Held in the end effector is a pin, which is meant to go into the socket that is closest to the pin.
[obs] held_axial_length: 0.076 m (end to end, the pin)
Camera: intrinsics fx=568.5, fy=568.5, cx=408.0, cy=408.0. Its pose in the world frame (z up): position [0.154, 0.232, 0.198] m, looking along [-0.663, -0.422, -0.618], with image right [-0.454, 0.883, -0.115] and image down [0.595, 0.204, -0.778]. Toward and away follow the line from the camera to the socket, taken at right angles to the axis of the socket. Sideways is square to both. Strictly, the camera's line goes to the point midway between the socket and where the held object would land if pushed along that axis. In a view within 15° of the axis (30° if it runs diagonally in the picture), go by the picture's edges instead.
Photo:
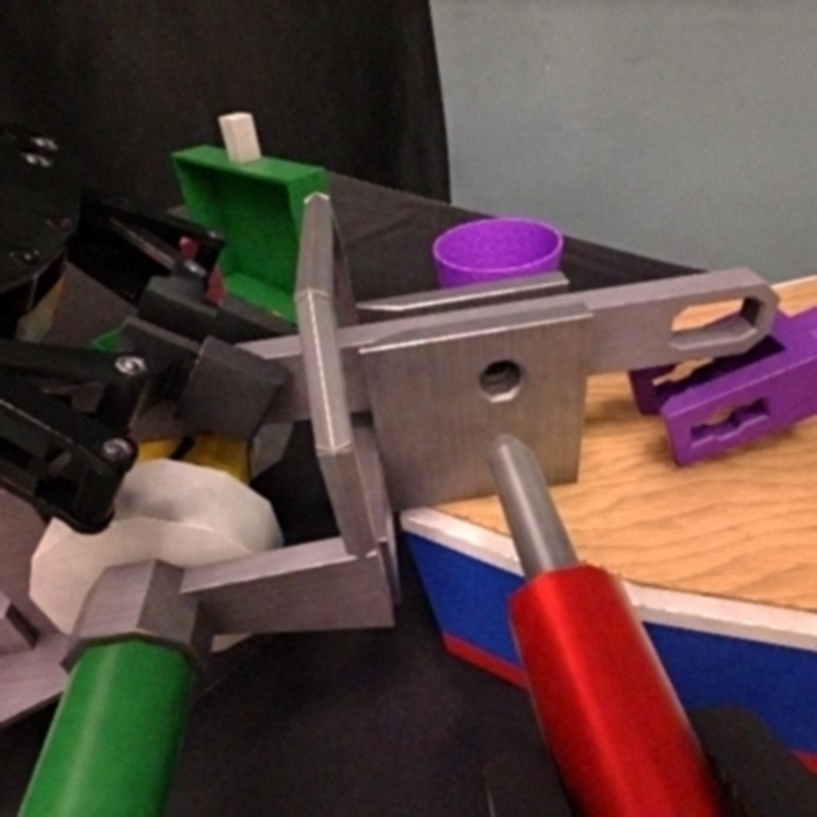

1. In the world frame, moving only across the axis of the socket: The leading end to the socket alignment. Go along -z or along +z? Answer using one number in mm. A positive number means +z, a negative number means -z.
-2.8
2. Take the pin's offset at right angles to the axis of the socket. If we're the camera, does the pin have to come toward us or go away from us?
away from us
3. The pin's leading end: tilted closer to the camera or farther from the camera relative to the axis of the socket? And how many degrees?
3 degrees closer
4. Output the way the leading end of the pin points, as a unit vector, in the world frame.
[-0.82, -0.57, 0.04]
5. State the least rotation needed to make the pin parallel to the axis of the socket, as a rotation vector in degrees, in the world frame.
[1, -2, -2]
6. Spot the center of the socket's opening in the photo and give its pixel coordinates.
(501,380)
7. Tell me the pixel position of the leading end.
(503,441)
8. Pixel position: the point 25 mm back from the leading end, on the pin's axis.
(544,550)
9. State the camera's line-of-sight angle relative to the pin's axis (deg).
47
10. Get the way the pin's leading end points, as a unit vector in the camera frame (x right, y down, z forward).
[-0.13, -0.64, 0.76]
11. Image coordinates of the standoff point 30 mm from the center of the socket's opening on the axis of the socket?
(539,475)
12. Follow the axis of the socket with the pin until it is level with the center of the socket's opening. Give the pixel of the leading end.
(479,373)
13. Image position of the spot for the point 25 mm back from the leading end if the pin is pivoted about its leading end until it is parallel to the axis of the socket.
(540,547)
